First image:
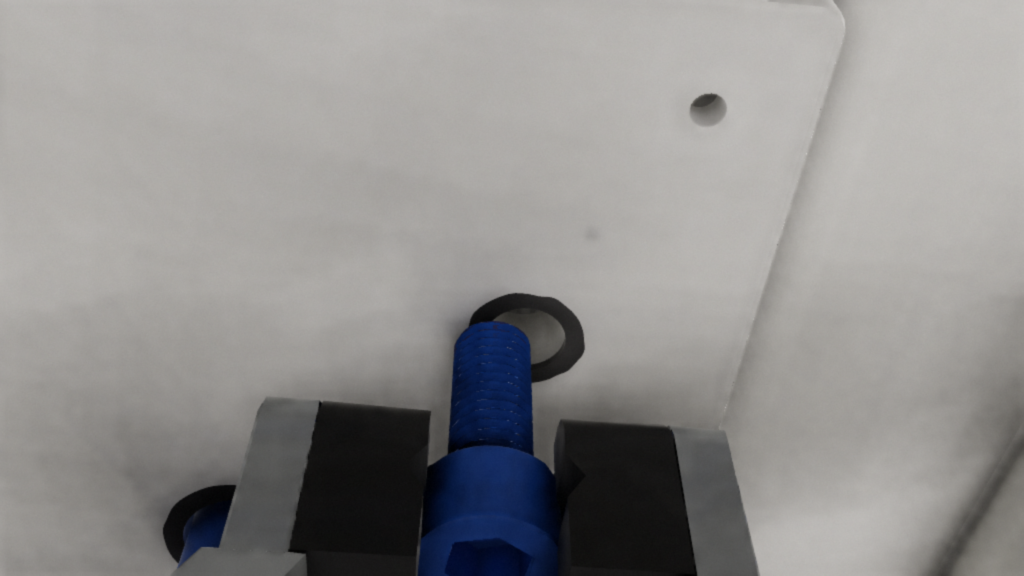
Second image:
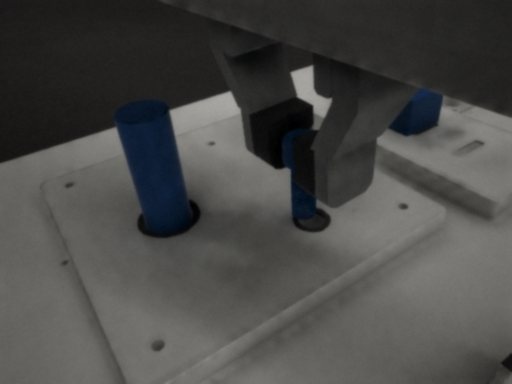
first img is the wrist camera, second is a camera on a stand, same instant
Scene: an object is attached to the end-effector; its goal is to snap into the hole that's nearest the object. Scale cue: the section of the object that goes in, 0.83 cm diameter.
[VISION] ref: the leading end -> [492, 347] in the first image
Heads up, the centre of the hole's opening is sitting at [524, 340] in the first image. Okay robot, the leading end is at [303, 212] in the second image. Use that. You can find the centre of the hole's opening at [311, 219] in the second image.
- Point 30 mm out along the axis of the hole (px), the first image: [529, 570]
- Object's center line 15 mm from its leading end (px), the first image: [489, 449]
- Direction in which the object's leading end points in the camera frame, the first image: [0.00, -0.60, 0.80]
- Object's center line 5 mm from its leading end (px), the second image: [303, 200]
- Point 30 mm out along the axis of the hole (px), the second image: [312, 140]
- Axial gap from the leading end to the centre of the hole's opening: 1.0 mm
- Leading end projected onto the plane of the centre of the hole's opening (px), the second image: [303, 214]
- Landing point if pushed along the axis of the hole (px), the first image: [492, 341]

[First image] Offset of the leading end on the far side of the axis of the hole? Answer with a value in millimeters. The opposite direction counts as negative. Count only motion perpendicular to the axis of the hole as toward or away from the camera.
0.1

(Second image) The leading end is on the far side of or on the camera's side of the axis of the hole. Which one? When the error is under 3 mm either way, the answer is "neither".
neither

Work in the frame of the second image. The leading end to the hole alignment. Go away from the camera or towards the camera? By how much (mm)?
2.4 mm towards
